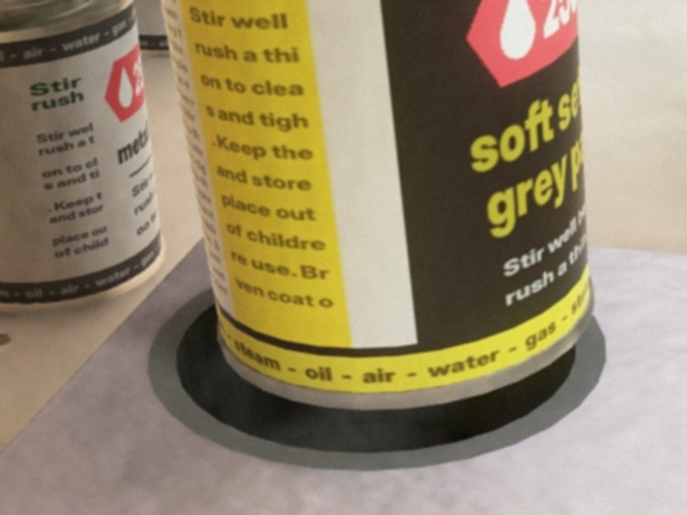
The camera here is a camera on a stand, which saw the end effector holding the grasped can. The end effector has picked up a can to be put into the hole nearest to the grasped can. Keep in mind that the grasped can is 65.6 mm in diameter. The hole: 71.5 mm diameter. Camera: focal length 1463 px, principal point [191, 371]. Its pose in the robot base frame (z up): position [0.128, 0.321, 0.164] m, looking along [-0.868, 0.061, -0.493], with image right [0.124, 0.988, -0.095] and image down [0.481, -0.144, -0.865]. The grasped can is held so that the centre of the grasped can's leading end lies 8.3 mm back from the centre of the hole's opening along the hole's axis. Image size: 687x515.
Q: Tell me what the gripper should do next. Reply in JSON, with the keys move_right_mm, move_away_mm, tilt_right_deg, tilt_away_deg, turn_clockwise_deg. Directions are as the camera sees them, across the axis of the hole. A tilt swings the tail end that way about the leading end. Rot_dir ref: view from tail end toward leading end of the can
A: {"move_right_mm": -5.5, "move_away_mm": 3.3, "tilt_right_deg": 4, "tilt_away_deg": 0, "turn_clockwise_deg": 0}
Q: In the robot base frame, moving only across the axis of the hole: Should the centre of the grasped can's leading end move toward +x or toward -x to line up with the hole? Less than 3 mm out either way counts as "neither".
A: -x
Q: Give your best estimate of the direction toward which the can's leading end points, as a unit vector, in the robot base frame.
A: [0.02, 0.07, -1.00]
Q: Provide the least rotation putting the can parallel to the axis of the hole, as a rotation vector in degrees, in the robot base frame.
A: [-4, 1, 0]
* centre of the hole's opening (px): [372, 344]
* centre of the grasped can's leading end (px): [402, 311]
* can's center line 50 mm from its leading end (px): [371, 36]
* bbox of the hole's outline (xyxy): [176, 258, 575, 452]
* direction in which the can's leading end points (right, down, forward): [0.17, 0.86, 0.48]
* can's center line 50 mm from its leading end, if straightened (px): [394, 34]
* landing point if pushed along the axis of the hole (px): [403, 352]
